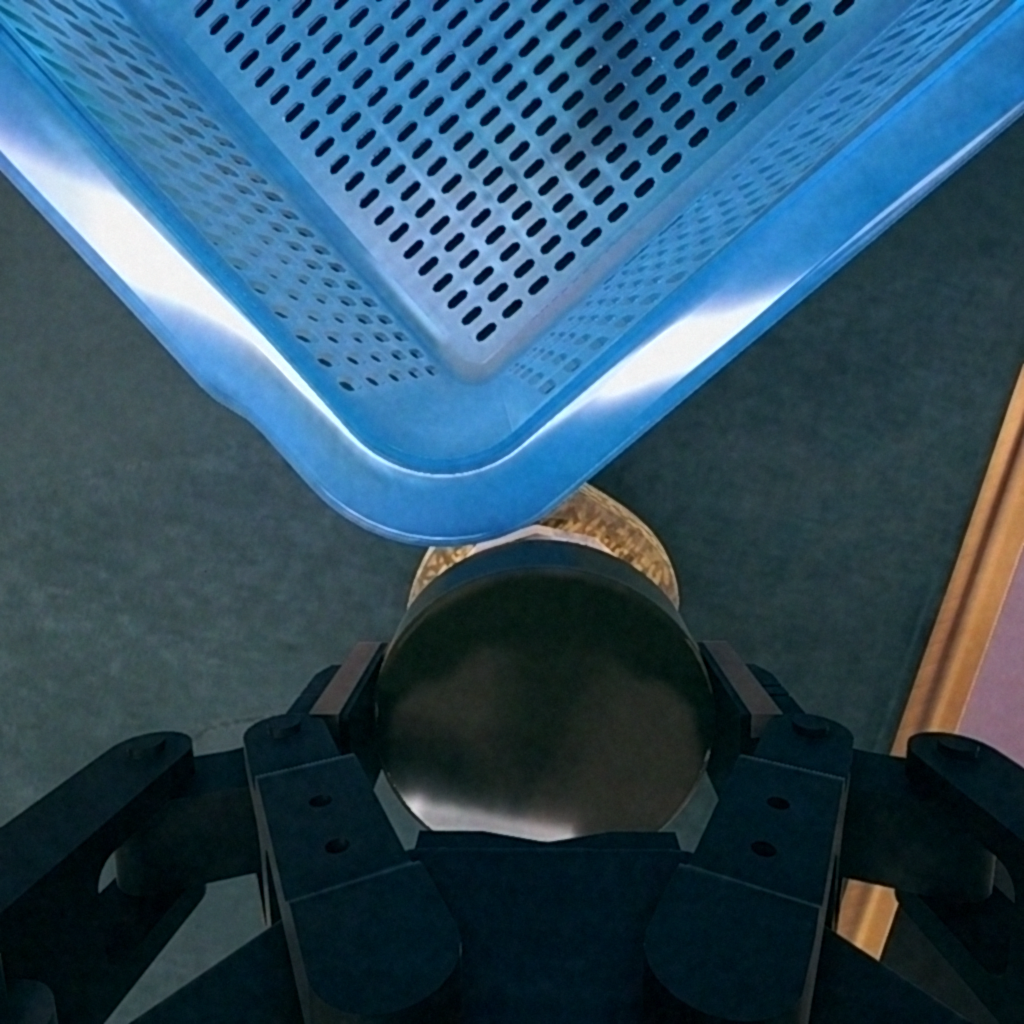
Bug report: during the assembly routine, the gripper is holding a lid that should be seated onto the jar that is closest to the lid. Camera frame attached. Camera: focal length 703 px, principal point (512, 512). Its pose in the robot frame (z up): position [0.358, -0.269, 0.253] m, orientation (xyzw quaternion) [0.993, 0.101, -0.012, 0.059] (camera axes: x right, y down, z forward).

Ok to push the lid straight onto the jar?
No. Swing the lid's tail end 9.4° closer to the camera, pivoting on its leading end. Then push it straight on.
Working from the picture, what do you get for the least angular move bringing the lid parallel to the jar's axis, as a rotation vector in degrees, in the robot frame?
[-9, -2, 0]
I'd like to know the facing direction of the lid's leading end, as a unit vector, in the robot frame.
[-0.04, 0.16, -0.99]
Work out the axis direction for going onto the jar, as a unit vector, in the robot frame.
[0.00, 0.00, -1.00]
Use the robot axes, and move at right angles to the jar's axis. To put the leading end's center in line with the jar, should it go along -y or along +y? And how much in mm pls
0.5 mm +y
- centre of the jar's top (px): (542, 656)
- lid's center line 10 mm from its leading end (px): (542, 709)
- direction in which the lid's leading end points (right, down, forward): [0.03, -0.28, 0.96]
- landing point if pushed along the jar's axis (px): (540, 658)
